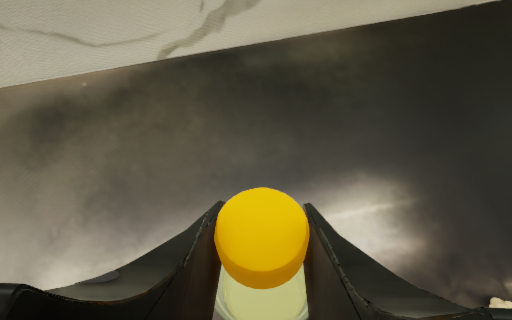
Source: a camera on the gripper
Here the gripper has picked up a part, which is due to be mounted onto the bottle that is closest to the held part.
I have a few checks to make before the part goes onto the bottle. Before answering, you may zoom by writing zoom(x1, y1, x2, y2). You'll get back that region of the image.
zoom(160, 100, 380, 320)
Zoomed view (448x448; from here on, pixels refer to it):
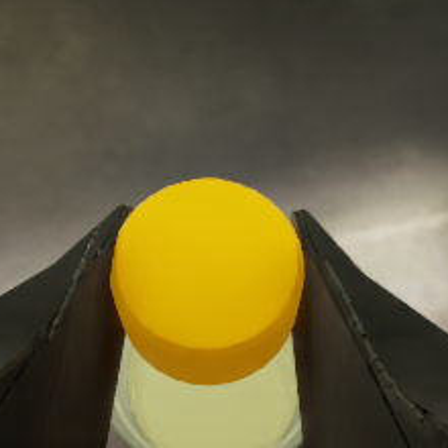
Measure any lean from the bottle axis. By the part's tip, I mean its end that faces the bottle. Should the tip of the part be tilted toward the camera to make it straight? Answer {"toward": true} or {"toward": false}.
{"toward": false}
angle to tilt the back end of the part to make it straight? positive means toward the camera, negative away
+6.5°
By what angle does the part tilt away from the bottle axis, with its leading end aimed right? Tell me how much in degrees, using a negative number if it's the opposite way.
0.5
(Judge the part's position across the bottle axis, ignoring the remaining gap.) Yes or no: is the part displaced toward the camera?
Yes
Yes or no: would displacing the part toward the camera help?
No
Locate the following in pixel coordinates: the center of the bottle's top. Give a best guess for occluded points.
x=209, y=235
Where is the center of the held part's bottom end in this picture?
x=207, y=294
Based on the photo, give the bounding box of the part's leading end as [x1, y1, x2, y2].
[118, 215, 297, 386]
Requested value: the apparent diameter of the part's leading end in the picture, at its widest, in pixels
178
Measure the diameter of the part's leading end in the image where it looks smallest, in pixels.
170
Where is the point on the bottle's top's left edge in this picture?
x=145, y=236
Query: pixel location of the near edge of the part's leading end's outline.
x=209, y=386
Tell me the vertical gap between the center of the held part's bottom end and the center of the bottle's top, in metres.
0.0143
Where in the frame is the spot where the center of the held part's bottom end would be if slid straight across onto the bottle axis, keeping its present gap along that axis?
x=208, y=209
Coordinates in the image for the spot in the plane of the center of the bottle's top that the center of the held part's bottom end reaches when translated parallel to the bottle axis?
x=208, y=313
